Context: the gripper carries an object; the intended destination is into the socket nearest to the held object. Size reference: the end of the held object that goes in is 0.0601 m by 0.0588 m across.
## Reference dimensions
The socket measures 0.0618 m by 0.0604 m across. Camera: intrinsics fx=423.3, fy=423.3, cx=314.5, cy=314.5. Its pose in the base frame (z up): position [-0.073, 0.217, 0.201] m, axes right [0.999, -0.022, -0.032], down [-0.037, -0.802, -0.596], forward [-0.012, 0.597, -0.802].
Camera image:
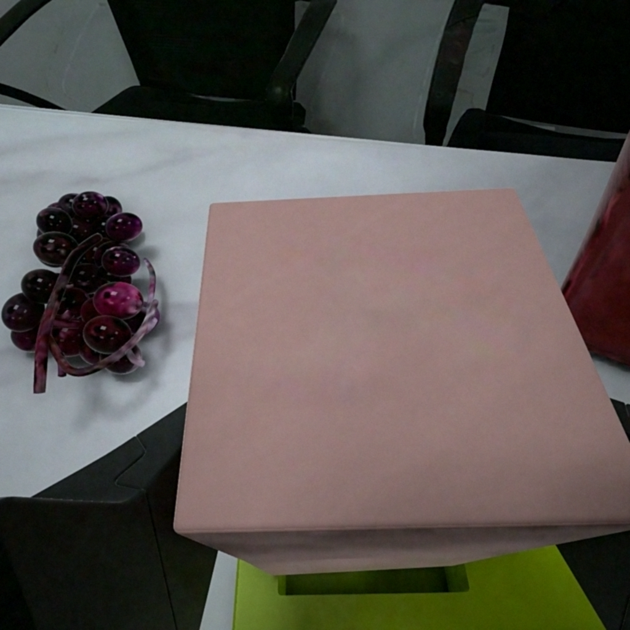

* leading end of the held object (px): [352, 476]
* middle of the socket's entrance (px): [364, 494]
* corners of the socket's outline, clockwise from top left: [281, 418], [433, 413], [470, 591], [276, 597]
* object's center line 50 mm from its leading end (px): [361, 431]
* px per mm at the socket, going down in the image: 2.9
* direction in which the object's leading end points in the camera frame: [0.03, 0.55, 0.83]
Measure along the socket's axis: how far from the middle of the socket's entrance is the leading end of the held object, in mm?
Unclear from nearly end-on: probably 0 to 9 mm. A side view would settle it.
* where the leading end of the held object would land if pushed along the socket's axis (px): [351, 480]
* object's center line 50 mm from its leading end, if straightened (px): [359, 421]
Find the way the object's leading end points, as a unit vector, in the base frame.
[0.00, 0.05, -1.00]
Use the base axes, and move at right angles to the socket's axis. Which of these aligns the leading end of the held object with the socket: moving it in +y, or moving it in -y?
-y
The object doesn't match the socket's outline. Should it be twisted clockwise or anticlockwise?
clockwise
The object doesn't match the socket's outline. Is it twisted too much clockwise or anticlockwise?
anticlockwise
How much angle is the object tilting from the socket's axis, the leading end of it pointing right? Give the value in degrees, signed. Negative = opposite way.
0
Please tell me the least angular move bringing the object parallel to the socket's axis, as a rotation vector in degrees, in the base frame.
[-3, 0, 0]
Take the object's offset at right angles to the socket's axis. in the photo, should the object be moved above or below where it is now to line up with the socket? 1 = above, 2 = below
2
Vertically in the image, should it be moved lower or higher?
Lower
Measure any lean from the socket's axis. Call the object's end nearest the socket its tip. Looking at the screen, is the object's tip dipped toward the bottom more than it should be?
No
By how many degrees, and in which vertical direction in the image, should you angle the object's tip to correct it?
3° down
